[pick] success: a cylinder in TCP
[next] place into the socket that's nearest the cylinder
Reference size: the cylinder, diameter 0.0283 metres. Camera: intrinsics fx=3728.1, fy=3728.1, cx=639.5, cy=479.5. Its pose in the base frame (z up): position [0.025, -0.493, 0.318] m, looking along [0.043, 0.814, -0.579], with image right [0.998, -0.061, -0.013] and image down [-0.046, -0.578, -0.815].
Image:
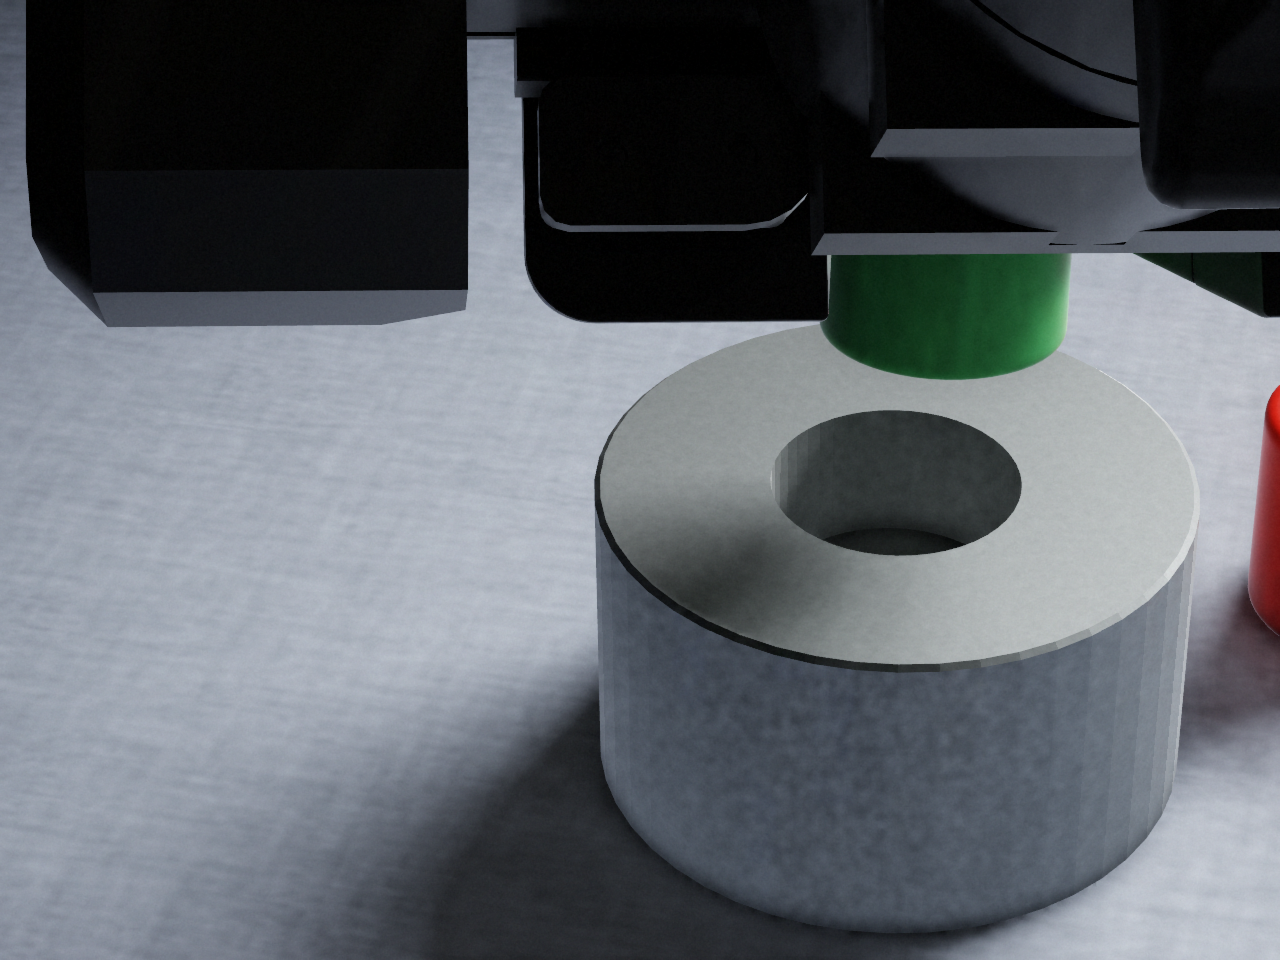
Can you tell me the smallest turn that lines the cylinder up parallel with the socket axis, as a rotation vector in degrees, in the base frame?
[9, -2, 0]
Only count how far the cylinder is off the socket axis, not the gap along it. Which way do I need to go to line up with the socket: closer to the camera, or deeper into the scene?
Closer to the camera.
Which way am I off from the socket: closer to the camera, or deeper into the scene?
Deeper into the scene.
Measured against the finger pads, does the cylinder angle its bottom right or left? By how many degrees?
1° right
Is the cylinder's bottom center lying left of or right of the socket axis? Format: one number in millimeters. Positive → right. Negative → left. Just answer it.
+5
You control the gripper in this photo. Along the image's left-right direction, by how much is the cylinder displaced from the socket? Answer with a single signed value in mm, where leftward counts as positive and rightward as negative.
-5 mm
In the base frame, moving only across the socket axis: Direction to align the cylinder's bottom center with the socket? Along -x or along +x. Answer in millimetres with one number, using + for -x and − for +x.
+5
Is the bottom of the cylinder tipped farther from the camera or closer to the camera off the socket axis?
closer
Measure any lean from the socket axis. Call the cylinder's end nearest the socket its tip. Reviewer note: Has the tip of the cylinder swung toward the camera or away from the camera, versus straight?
The tip has swung 9° toward the camera.
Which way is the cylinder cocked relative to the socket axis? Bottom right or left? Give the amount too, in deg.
0°
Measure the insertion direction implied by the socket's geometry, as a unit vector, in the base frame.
[0.00, 0.00, -1.00]
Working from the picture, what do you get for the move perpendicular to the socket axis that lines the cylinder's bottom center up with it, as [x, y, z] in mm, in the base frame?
[-4.9, -0.7, 0.0]
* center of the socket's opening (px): [895, 480]
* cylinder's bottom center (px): [942, 331]
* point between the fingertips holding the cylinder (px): [918, 173]
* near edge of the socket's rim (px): [892, 555]
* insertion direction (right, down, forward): [0.01, 0.81, 0.58]
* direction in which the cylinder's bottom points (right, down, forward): [-0.01, 0.89, 0.45]
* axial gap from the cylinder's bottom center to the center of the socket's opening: 20 mm
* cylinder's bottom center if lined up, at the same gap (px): [900, 337]
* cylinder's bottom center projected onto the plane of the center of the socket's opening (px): [936, 475]
